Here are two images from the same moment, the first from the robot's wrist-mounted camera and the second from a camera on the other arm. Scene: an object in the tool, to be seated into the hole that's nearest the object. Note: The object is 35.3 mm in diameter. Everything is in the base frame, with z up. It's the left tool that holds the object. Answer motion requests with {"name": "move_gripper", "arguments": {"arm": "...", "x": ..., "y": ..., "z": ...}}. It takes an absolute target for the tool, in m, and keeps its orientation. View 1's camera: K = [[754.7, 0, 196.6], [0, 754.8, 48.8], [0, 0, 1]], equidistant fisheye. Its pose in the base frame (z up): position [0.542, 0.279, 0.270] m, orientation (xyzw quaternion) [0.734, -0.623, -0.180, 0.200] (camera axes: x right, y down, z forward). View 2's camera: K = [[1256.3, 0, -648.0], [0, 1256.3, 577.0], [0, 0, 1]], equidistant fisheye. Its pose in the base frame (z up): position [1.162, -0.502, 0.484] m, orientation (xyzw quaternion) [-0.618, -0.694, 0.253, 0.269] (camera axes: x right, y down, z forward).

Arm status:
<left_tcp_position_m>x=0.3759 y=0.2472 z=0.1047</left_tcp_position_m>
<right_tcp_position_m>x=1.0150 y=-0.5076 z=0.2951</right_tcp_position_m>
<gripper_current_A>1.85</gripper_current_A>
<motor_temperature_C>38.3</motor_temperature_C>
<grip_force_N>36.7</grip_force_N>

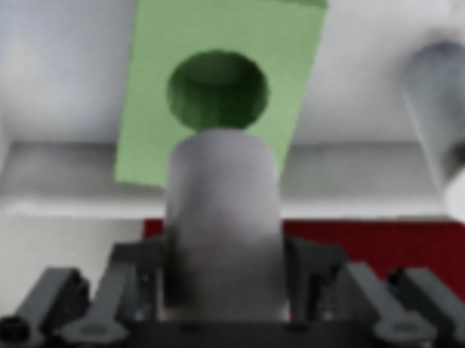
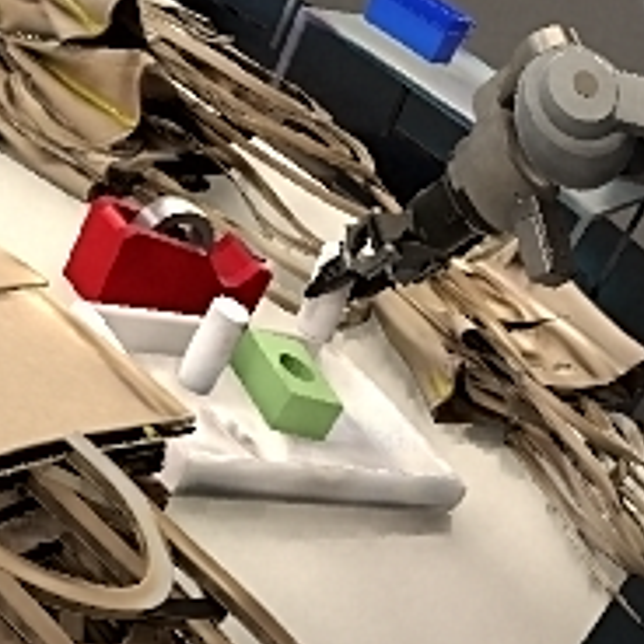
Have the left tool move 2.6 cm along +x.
{"name": "move_gripper", "arguments": {"arm": "left", "x": 0.4019, "y": 0.2472, "z": 0.1047}}
